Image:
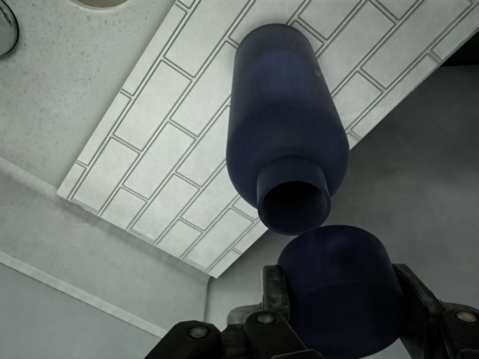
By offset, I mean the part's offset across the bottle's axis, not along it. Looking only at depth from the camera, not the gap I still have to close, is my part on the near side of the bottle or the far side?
It's on the near side.
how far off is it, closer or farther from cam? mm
closer, 9.2 mm
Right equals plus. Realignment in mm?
-11.5 mm
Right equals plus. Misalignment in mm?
11.5 mm
